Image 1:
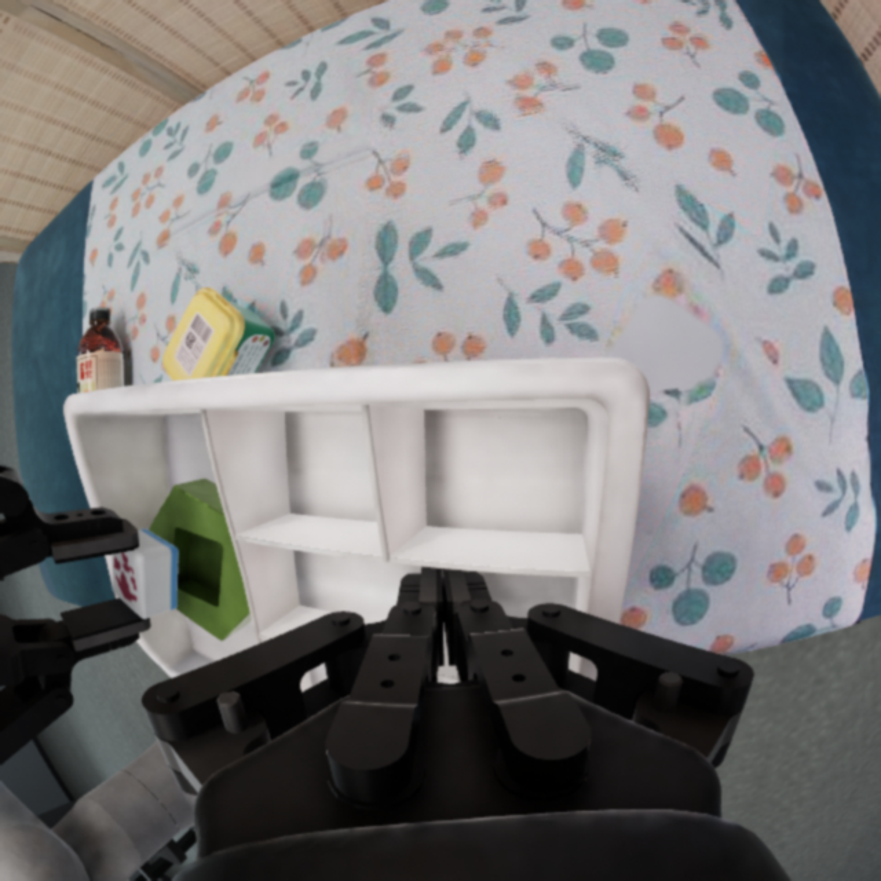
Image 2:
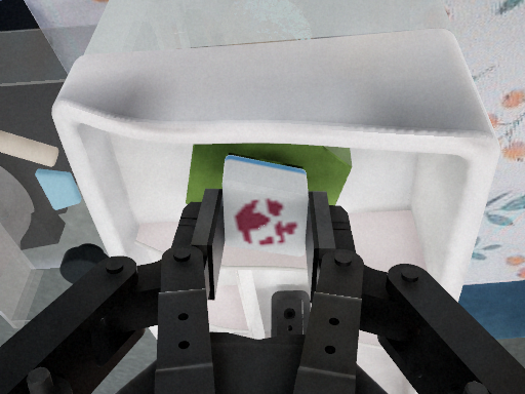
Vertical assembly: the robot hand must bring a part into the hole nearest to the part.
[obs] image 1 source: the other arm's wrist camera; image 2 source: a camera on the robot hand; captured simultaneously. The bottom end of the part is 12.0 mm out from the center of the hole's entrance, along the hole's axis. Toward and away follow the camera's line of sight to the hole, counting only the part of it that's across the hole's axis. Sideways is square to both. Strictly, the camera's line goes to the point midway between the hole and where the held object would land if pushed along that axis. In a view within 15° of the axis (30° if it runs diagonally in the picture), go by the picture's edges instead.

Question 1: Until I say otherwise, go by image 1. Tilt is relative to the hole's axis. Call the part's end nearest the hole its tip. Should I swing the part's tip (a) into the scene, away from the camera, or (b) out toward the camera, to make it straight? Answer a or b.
a
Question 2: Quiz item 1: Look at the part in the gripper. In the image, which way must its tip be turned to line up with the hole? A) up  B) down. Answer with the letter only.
A
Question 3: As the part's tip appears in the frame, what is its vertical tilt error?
Tip tilted down
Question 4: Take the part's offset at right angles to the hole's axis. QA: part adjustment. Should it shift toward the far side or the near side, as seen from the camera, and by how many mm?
Near side, 8 mm
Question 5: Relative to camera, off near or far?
Far
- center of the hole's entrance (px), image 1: (195, 566)
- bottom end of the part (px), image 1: (161, 567)
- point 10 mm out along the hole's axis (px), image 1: (179, 573)
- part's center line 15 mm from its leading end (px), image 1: (132, 574)
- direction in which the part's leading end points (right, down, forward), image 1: [0.43, -0.04, 0.90]
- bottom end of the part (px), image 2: (265, 191)
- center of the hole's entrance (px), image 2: (265, 187)
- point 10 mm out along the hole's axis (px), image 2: (264, 204)
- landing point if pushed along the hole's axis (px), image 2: (266, 169)
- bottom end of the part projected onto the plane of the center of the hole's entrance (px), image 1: (180, 559)
